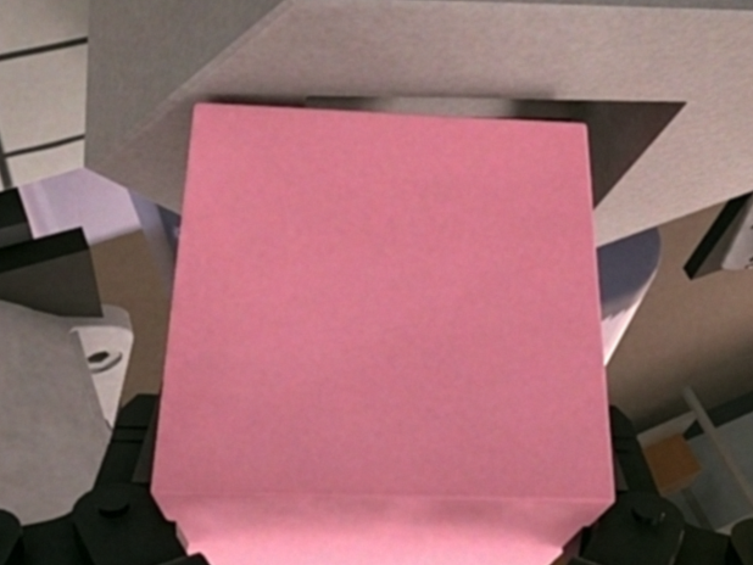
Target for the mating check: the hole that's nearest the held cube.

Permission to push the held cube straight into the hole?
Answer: No. Swing the held cube's rear end 3.0 deg right and 9.6 deg to the far side, pivoting on its leading end. Roll it 3.0 deg clockwise, as seen from its rear end. Shift the held cube 18.2 mm right and 8.4 mm to the far side. Then slide it straight in.
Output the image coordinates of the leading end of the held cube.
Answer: x=383, y=207
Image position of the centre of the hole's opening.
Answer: x=467, y=171
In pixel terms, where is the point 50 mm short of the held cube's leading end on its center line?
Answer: x=379, y=440
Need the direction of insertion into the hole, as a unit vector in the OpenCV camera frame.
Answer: [-0.06, -0.96, 0.28]
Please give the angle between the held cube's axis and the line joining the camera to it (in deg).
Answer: 61.0 deg
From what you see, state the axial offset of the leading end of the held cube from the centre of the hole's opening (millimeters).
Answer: 10.1 mm
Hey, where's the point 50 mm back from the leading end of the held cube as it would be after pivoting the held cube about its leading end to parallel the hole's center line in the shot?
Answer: x=395, y=449
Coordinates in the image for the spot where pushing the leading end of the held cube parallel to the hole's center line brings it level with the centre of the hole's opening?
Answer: x=381, y=161
